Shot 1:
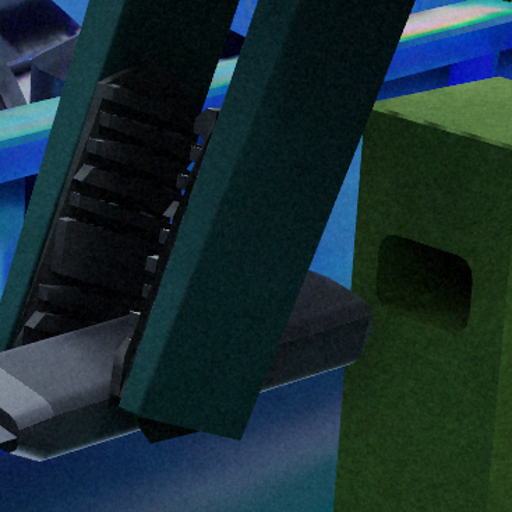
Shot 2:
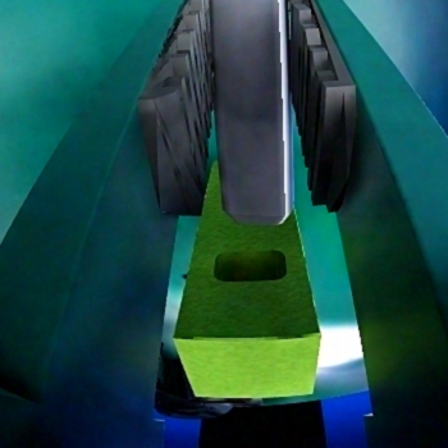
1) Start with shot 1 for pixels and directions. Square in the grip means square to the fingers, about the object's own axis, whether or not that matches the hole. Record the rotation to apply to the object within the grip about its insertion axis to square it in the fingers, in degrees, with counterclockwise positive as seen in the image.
+10°

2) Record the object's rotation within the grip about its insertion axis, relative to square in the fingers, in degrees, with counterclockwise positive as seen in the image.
-10°

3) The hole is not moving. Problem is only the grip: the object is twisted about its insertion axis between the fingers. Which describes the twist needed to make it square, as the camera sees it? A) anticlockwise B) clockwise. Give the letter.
A

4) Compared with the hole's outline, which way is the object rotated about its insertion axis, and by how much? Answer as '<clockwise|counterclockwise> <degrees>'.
clockwise 11

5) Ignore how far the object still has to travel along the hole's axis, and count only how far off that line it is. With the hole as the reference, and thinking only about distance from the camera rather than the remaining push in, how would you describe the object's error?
Further from the camera than the target

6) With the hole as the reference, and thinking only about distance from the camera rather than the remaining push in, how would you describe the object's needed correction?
Closer to the camera

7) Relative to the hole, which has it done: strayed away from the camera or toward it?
away
